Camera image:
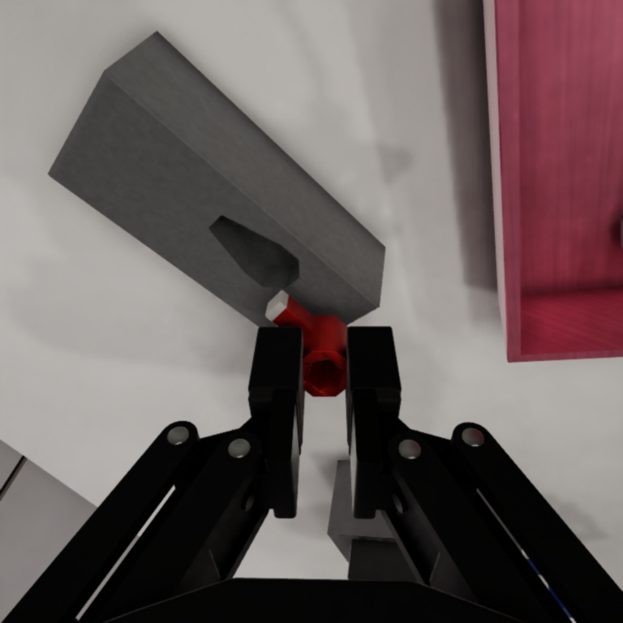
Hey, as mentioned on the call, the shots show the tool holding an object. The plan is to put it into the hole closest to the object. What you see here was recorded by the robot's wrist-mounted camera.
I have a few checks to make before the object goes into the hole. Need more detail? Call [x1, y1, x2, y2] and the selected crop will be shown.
[110, 130, 430, 450]
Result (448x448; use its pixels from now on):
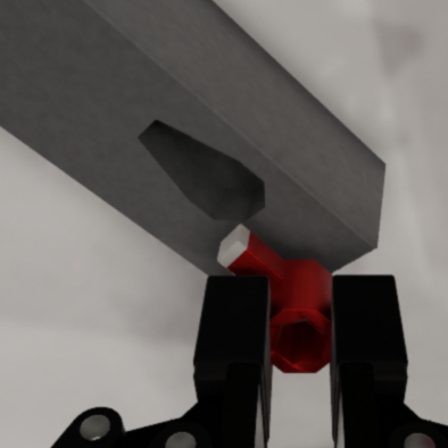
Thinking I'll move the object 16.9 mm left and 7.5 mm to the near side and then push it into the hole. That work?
No. Tilt the object's rear end 3° left and 18° to the far side, pivoting on its leading end. Then make that move, and slide it straight in.
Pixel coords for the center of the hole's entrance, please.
(202, 173)
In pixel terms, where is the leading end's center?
(279, 273)
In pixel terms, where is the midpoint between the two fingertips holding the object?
(300, 307)
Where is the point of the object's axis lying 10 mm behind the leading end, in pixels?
(277, 307)
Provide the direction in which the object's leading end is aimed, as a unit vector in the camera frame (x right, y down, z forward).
[0.03, -0.49, 0.87]
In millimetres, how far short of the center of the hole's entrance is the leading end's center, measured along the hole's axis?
9.1 mm
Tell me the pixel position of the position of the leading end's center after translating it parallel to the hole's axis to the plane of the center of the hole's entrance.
(288, 234)
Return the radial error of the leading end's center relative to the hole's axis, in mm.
18.5 mm
